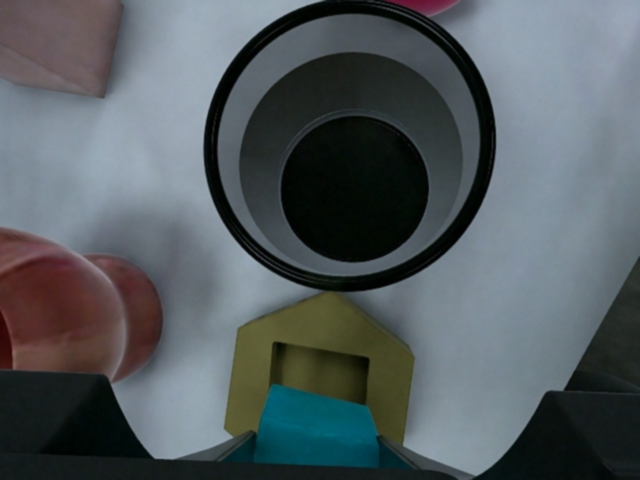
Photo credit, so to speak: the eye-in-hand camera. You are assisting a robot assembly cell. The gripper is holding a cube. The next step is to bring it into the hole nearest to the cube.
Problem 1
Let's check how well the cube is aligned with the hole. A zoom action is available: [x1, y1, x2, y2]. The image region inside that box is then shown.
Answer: [220, 270, 430, 480]
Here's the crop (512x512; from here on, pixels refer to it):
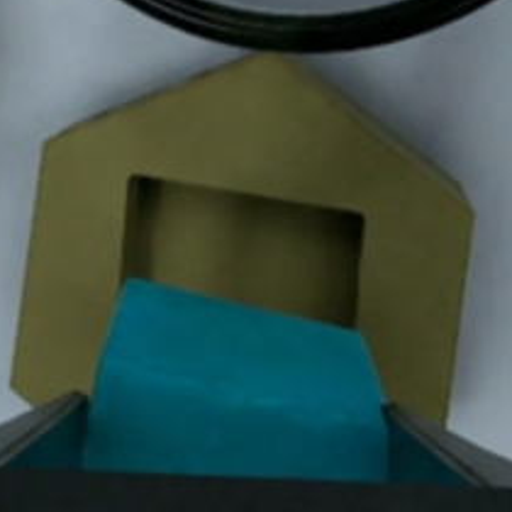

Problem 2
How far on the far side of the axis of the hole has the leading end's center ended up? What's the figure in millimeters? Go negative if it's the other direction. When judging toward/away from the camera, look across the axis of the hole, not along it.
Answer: 12

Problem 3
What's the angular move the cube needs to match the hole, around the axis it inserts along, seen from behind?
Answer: 6 degrees counterclockwise

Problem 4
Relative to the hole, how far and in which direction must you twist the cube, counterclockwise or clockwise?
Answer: Twist it 6° counterclockwise.

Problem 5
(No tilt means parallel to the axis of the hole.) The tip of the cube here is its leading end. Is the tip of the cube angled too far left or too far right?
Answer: Too far left

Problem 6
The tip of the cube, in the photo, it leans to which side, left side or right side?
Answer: left

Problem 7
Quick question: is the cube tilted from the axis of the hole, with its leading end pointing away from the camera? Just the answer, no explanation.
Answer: Yes

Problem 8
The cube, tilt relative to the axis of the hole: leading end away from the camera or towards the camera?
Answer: Away

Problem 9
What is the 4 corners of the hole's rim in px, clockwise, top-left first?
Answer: (130, 173), (375, 214), (345, 437), (100, 389)

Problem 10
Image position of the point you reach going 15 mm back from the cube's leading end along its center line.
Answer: (225, 454)

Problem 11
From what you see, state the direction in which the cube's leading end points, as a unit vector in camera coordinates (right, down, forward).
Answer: [-0.04, 0.05, 1.00]

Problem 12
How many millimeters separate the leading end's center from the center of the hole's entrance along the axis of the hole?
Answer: 20 mm

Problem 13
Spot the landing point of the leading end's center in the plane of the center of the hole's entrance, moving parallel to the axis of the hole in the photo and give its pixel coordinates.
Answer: (237, 365)

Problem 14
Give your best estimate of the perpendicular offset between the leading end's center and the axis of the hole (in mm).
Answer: 12
